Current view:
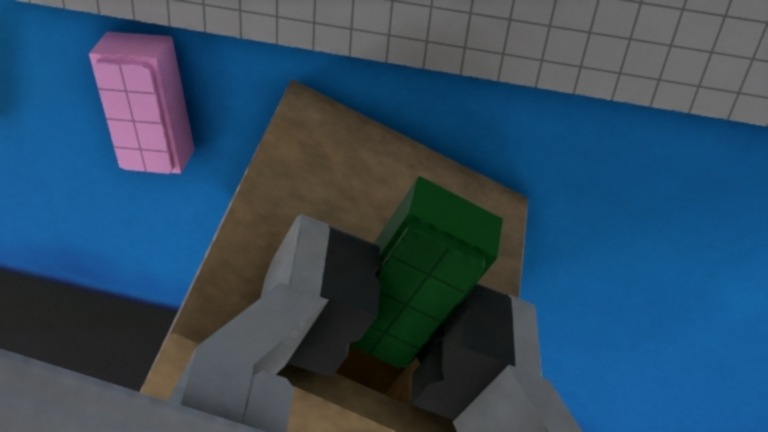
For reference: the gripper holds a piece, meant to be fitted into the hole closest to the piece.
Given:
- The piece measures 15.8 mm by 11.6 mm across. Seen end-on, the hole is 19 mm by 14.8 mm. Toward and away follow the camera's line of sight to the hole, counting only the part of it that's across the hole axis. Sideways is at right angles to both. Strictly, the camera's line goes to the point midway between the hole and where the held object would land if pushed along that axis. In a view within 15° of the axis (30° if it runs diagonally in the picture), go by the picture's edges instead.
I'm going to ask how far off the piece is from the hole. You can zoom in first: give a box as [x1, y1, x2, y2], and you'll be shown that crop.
[200, 142, 490, 432]
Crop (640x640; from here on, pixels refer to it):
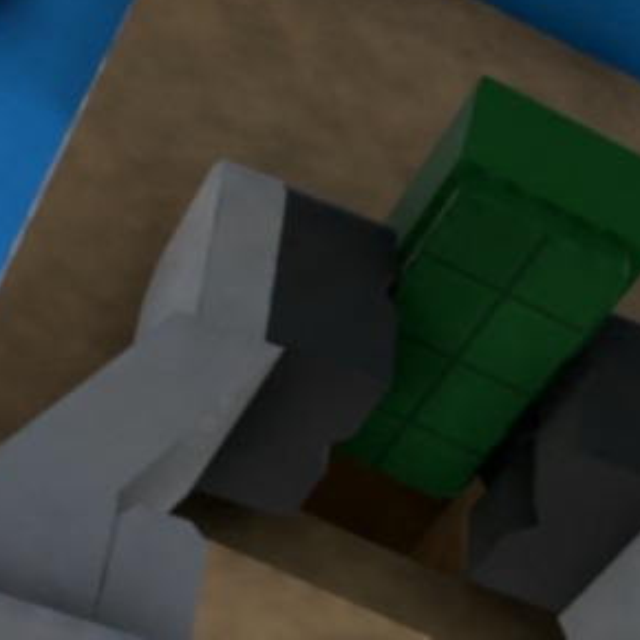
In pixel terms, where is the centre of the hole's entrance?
(383, 468)
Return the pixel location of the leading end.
(378, 425)
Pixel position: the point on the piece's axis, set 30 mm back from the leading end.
(556, 187)
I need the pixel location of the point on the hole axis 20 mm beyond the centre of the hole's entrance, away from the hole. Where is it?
(495, 326)
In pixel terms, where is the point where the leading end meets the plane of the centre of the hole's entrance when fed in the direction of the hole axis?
(363, 445)
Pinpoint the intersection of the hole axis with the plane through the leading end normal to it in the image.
(398, 449)
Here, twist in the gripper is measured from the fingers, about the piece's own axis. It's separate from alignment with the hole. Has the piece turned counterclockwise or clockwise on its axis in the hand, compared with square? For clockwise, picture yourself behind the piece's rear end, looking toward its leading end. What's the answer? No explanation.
Clockwise
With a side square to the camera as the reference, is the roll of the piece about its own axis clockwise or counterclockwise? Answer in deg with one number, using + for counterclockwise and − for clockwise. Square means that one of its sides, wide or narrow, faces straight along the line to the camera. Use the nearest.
15.7
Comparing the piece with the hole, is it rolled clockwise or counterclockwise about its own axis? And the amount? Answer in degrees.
Clockwise, 1.3°
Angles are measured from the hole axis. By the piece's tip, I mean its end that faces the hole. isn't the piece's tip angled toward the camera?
yes
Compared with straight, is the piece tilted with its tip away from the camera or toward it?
It's tilted with its tip toward the camera.
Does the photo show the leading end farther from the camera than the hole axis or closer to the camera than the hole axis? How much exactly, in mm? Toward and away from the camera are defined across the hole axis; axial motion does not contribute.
Farther, 1 mm
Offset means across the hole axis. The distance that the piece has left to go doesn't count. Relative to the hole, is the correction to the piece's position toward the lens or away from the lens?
Toward the lens
